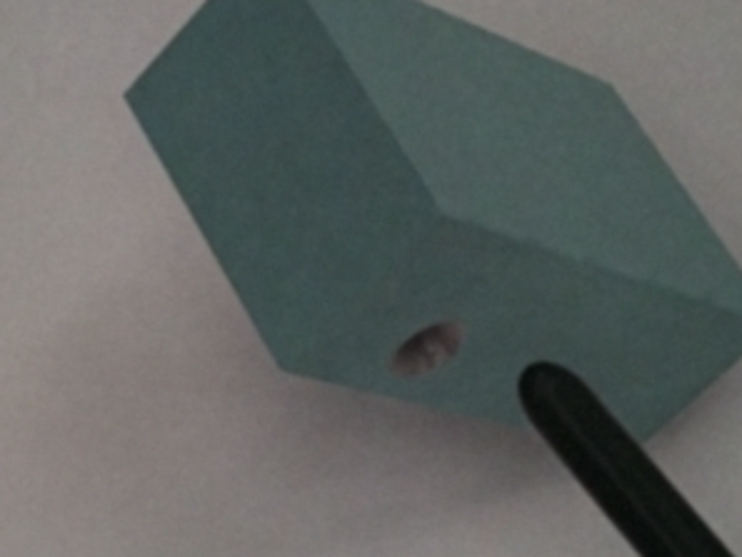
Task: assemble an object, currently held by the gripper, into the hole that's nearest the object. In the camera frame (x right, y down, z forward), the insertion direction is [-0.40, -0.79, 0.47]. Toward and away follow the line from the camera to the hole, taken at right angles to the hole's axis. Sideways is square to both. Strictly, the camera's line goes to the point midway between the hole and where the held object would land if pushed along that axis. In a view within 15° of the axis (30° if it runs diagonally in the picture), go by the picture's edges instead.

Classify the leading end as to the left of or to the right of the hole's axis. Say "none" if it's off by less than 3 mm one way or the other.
right
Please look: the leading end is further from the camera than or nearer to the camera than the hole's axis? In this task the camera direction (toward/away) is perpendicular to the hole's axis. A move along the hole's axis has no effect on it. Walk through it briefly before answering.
Leading end at [527, 368], hole at [427, 349]
Gap along the axis ≈ 11.3 mm
Pushed straight in, it lands at [478, 291]
Its miss has a component of 22.1 px nearer to the camera
Scale that way ≈ 4.37 px/mm
Offset = 22.1 / 4.37 = 5.1 mm
=> nearer
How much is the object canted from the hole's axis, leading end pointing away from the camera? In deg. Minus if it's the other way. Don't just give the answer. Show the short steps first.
If it were straight, the object would be seen about 63° from end-on
It's seen about 61° from end-on
Its rear end leans 63 - 61 = 2° nearer to the camera, so its leading end points further from the camera
=> 2
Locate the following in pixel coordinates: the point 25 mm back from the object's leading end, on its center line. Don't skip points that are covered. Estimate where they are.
[664, 530]
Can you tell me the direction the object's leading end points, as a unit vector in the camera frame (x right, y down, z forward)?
[-0.49, -0.71, 0.51]
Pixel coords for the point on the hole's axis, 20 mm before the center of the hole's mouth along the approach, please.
[511, 486]
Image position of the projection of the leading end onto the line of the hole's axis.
[474, 426]
